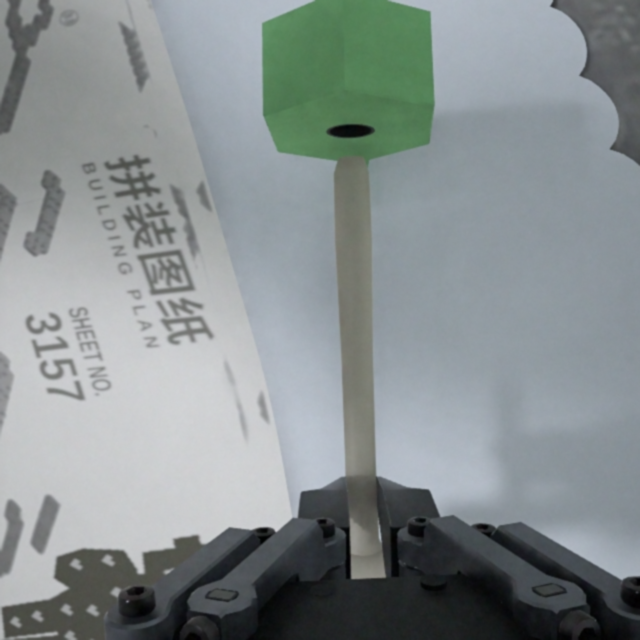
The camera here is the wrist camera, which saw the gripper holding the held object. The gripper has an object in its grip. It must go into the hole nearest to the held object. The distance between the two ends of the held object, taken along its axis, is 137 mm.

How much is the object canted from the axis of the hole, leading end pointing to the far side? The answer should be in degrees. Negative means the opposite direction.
+1
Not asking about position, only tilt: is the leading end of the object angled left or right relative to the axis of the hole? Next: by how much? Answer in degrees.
0°
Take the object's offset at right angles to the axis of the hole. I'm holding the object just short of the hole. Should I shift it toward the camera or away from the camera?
I should shift it toward the camera.
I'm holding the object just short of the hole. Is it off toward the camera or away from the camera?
It's off away from the camera.
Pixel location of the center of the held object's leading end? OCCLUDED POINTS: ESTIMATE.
(350, 156)
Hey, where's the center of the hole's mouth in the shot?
(350, 131)
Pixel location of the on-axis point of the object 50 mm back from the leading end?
(355, 307)
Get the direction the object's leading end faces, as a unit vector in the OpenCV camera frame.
[-0.02, -0.99, 0.16]
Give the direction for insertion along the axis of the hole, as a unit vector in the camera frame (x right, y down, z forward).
[-0.02, -0.99, 0.15]
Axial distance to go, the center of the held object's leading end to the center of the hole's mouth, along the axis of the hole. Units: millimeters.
6.1 mm
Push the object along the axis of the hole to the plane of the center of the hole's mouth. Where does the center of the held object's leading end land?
(350, 138)
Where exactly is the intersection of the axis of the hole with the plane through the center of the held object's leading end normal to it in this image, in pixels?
(351, 149)
